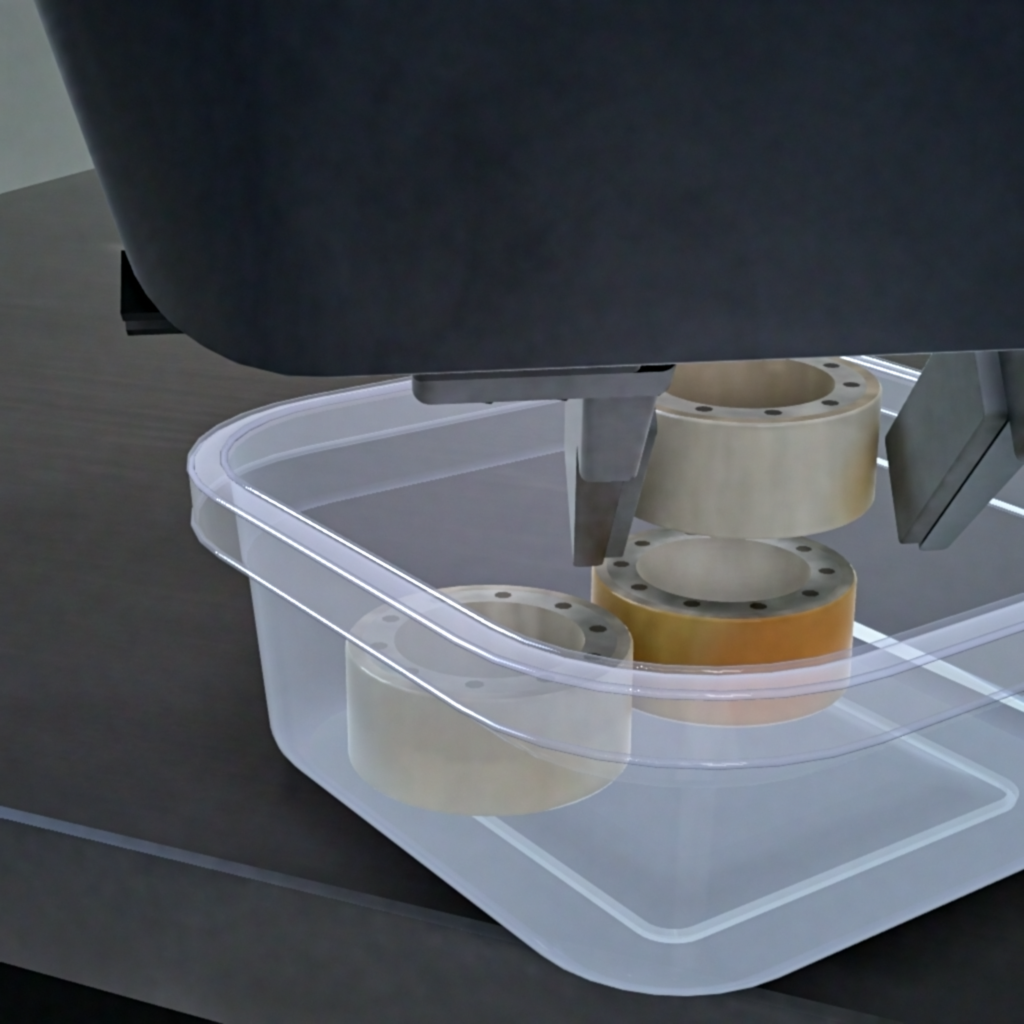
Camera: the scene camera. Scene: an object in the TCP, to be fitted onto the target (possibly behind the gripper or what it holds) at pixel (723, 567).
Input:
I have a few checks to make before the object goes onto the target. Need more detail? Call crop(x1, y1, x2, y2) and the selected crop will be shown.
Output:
crop(430, 280, 910, 760)
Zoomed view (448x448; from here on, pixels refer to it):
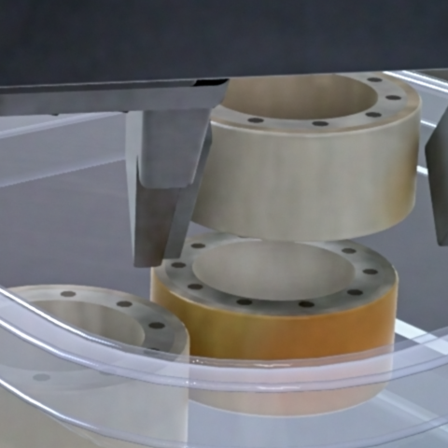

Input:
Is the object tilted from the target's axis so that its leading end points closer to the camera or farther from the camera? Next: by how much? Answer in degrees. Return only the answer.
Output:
1.4° farther

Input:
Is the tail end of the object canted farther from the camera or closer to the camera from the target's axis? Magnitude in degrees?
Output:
1.4° closer

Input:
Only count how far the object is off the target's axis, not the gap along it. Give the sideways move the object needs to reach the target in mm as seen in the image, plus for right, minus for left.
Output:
-2 mm

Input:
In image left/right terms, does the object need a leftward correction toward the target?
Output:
Yes

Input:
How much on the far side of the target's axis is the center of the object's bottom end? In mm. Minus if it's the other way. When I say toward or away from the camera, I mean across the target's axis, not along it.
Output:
0

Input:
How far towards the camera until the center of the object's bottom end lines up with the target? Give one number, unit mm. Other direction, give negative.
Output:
0
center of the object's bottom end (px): [288, 196]
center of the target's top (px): [273, 268]
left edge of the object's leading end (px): [163, 191]
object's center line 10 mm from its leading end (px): [290, 139]
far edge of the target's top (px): [276, 225]
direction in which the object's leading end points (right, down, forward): [0.00, 0.93, 0.36]
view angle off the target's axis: 68.6°
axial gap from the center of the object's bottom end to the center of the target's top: 13 mm
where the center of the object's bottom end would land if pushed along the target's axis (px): [285, 269]
